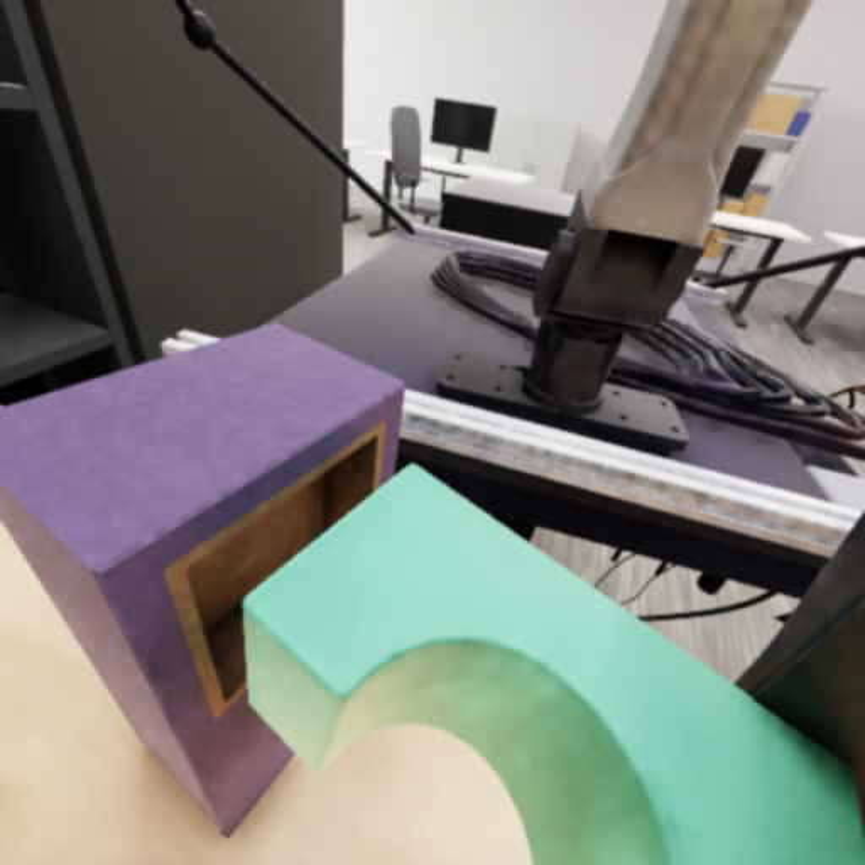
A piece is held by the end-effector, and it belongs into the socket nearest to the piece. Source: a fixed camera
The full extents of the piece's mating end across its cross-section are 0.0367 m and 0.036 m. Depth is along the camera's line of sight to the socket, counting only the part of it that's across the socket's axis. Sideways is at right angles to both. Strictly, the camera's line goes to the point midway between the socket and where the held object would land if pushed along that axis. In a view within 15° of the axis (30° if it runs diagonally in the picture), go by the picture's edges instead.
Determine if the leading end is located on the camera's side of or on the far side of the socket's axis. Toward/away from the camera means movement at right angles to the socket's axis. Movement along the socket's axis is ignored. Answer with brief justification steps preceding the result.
Leading end at x=331, y=578, socket at x=304, y=563
Gap along the axis ≈ 8.5 mm
Pushed straight in, it lands at x=296, y=553
Its miss has a component of 12.2 px towards the camera
Scale that way ≈ 2.39 px/mm
Offset = 12.2 / 2.39 = 5.1 mm
Final answer: Camera's side
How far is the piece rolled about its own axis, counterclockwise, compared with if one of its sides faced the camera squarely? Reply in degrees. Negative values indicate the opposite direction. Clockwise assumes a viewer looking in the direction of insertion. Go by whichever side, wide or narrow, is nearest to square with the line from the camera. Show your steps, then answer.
Across its leading end, its midline runs from x=242, y=659 to x=393, y=519
Square to the camera, that would run from x=253, y=670 to x=395, y=500
So it's rolled about 25° clockwise
Final answer: -25
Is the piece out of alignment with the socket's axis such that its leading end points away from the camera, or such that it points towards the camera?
Towards
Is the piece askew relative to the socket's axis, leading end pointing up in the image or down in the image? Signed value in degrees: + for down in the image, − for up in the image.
-5
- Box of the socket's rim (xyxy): [184, 434, 378, 703]
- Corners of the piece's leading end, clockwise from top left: x=238, y=600, x=412, y=460, x=379, y=566, x=245, y=701
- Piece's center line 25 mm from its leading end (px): x=442, y=674
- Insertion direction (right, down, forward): [-0.83, -0.41, 0.36]
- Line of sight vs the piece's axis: 73 deg
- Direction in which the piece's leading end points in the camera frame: [-0.80, -0.52, 0.30]
